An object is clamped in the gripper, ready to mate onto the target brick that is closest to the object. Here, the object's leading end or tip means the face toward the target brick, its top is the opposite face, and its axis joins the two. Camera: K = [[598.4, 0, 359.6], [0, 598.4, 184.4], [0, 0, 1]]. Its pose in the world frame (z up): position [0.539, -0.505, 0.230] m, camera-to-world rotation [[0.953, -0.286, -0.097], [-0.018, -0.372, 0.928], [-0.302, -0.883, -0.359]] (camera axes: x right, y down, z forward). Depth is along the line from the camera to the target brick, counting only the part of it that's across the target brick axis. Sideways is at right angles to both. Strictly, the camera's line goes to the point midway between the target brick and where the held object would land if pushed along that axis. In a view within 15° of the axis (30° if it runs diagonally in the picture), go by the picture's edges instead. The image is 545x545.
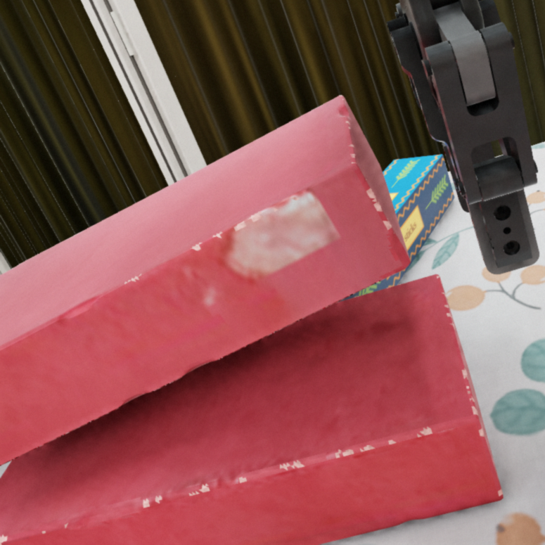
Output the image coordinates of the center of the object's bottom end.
[181, 314]
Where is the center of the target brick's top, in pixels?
[227, 393]
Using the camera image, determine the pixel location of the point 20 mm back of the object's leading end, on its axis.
[158, 283]
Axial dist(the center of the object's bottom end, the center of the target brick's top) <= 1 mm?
No
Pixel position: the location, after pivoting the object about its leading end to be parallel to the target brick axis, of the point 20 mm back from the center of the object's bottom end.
[165, 281]
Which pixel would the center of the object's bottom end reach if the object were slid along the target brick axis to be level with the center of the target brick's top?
[216, 382]
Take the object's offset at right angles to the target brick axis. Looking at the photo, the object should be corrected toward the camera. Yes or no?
Yes
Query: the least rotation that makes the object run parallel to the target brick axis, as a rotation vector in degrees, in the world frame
[-1, 10, 0]
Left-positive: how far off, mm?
2 mm
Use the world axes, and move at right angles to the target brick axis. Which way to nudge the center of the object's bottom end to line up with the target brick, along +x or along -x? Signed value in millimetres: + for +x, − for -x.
9
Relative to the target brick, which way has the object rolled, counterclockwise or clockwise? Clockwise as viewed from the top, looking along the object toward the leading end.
Counterclockwise
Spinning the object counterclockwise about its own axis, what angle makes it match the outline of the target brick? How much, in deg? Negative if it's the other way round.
-3
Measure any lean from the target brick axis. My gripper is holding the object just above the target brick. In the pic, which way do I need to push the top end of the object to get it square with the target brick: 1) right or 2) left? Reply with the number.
1
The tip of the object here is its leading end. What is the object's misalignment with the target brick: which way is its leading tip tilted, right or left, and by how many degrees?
Right, 9 degrees
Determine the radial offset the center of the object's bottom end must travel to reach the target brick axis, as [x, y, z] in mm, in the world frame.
[8.5, -11.7, 0.0]
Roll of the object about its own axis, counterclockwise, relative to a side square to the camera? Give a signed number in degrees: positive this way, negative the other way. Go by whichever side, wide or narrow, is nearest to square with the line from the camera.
-28
